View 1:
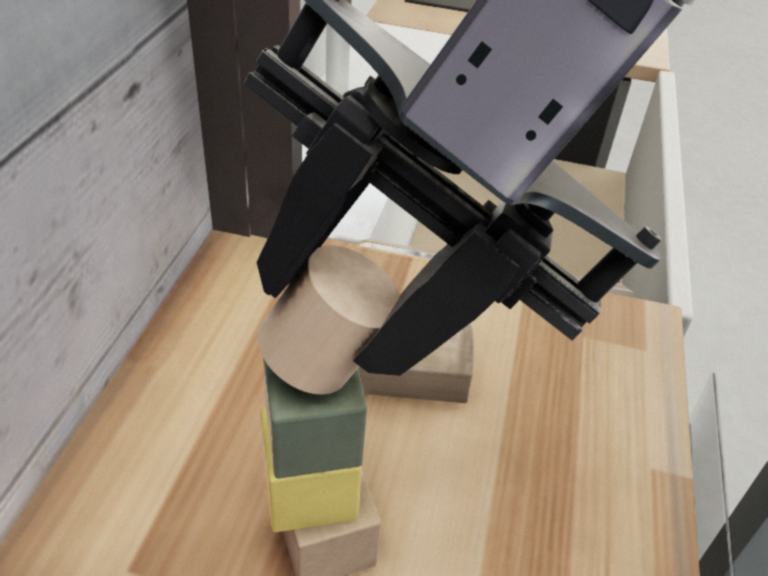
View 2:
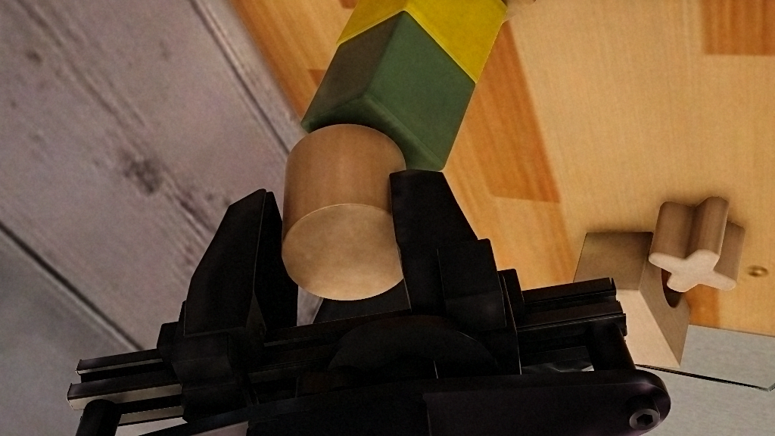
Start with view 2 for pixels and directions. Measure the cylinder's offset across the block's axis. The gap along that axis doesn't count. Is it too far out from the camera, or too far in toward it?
Too far out from the camera, 1.2 mm.
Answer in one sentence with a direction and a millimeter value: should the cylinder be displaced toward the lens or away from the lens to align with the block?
It should be displaced 1.2 mm toward the lens.
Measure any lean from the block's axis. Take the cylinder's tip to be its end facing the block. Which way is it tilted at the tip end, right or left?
left
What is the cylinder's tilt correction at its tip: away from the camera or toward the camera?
The tip needs 24° toward the camera.
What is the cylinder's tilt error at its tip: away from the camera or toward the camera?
The tip is off by 24° away from the camera.
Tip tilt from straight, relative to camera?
24° away from the camera.
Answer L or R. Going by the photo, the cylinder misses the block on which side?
L
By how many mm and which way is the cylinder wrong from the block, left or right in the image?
2.7 mm left
